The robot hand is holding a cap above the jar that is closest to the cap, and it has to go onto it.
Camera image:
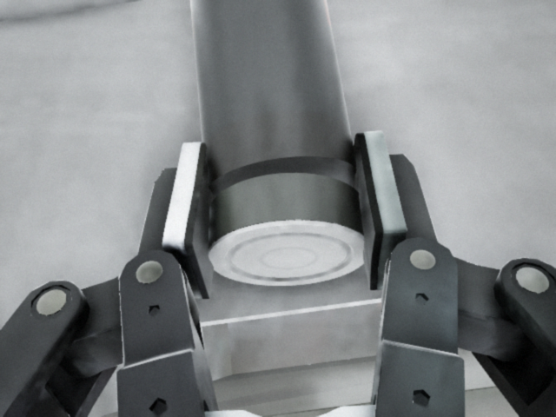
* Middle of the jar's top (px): (282, 187)
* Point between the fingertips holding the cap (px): (283, 155)
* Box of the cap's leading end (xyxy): [209, 172, 363, 244]
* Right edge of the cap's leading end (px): (364, 208)
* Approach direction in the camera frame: [-0.13, -0.95, 0.29]
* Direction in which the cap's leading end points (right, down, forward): [-0.04, -0.88, 0.46]
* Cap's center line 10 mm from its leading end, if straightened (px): (291, 250)
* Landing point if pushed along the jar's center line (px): (283, 188)
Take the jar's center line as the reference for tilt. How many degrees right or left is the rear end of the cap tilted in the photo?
4° left.
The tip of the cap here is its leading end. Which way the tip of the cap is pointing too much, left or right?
It points too much to the right.
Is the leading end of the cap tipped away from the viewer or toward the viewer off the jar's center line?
Away
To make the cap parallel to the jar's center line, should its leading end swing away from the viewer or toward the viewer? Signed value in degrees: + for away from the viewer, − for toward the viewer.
-11
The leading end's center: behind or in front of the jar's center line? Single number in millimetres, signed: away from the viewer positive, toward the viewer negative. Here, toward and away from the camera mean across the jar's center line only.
0.7
